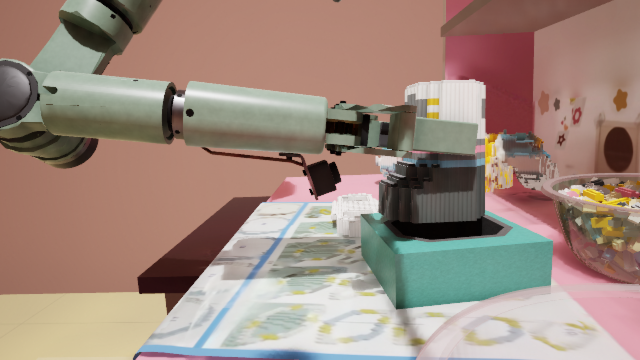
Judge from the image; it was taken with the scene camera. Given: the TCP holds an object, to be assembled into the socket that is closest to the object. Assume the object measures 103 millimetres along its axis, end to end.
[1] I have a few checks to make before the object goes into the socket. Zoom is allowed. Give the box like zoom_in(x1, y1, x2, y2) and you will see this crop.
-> zoom_in(260, 0, 540, 280)
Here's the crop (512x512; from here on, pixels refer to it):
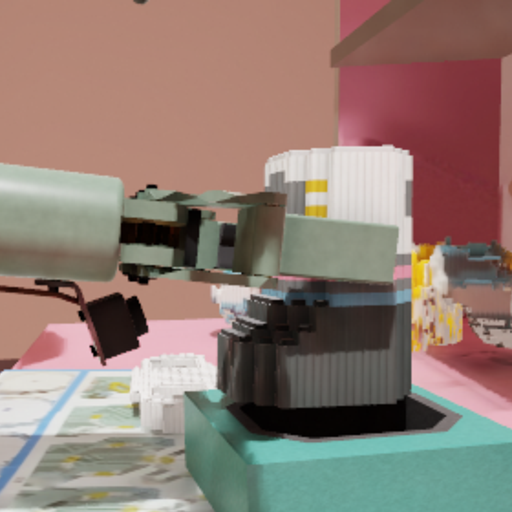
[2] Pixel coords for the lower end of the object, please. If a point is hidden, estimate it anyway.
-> (310, 391)
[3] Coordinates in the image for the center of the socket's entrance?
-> (338, 411)
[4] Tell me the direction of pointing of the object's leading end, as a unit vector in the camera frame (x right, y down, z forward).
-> [0.02, 0.99, 0.11]
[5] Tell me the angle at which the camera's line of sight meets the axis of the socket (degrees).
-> 74 degrees
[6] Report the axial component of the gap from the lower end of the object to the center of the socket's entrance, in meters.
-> 0.0074 m
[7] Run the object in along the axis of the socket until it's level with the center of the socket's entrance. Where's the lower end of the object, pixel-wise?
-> (310, 407)
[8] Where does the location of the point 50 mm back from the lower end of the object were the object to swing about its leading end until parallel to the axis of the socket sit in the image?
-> (310, 279)
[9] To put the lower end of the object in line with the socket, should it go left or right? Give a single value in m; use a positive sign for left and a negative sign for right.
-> -0.0122
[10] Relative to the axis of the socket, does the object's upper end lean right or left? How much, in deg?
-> Right, 1 degree
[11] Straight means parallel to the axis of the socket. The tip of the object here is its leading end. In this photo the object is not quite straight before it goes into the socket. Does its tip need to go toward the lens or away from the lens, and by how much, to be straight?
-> Away from the lens, 3°
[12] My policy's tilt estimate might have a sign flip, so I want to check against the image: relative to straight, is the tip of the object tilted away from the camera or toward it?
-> The tip is tilted toward the camera.
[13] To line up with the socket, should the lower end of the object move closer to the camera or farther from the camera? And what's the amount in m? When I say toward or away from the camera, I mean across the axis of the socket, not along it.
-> Can't tell exactly from this view: somewhere between 0.0090 m closer and 0.0030 m farther. A closer look or another angle would help.
